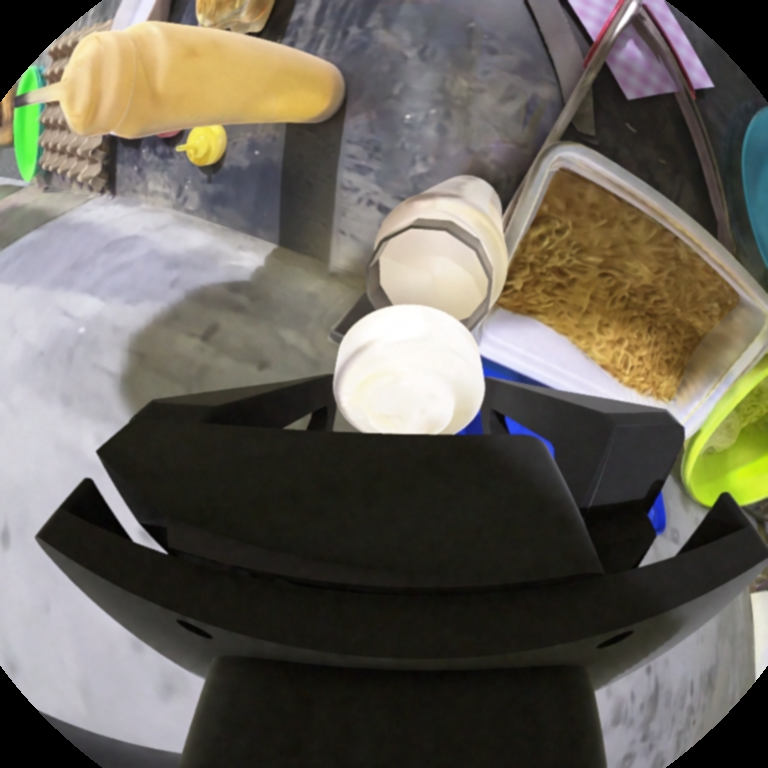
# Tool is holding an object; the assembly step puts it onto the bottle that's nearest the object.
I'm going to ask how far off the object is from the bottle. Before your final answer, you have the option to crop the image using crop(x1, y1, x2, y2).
crop(250, 170, 580, 500)
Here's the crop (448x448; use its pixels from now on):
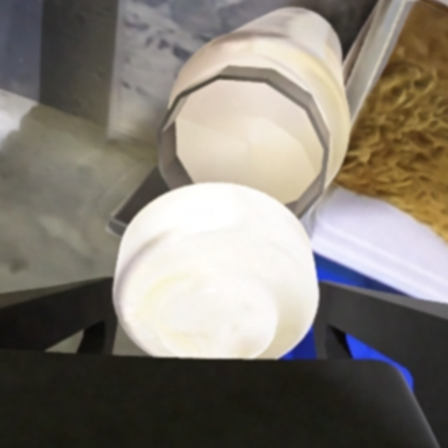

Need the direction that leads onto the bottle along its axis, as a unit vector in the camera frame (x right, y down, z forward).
[0.30, -0.63, 0.72]

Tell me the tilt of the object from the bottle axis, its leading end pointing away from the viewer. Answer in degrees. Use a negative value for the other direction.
-2

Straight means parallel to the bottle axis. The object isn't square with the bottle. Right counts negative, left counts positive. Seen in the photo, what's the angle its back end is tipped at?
-16°

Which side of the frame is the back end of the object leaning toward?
Right

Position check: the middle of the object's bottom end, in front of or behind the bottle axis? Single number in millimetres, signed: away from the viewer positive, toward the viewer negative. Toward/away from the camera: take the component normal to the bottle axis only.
23

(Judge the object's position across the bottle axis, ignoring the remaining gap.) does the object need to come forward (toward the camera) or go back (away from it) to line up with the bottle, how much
forward, 23 mm

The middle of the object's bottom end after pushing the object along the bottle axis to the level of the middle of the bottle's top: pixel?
(231,230)

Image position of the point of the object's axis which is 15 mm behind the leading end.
(216,308)

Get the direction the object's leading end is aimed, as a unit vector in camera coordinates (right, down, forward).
[0.05, -0.73, 0.68]

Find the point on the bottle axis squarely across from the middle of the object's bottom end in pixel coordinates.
(224,190)

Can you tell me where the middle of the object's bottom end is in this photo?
(216,267)

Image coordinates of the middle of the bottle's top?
(239,160)

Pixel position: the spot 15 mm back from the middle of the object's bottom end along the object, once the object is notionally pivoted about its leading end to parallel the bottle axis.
(202,302)
